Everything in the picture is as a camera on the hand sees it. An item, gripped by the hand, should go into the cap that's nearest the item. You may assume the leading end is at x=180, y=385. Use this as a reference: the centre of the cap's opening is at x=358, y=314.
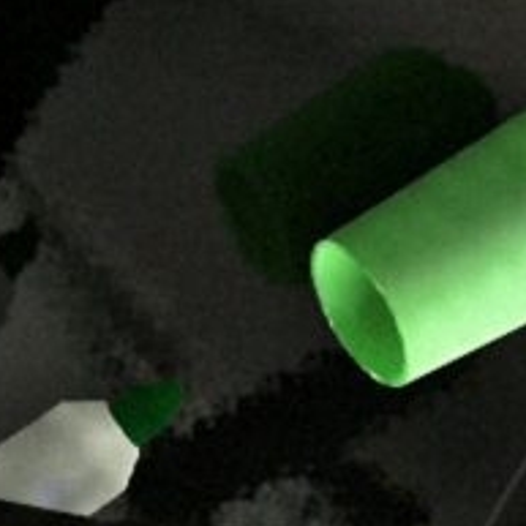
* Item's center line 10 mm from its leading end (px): x=83, y=452
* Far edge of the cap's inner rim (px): x=334, y=327
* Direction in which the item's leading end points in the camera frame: [0.80, -0.57, -0.18]
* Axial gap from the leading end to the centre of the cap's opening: 20.4 mm
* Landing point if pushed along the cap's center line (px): x=385, y=269
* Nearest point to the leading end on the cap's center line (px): x=172, y=420
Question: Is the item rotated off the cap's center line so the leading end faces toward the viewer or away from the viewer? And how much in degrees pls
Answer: 16 degrees toward
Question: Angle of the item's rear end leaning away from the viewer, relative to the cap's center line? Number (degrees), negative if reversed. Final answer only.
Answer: 16
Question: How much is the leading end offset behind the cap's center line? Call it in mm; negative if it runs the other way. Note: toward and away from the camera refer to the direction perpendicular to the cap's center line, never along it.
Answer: -10.5
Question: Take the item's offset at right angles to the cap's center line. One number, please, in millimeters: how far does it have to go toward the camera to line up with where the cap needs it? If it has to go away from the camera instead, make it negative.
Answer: -10.5 mm
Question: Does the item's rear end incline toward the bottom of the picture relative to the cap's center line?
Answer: Yes
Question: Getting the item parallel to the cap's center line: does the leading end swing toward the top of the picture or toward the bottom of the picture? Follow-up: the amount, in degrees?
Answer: 5 degrees down
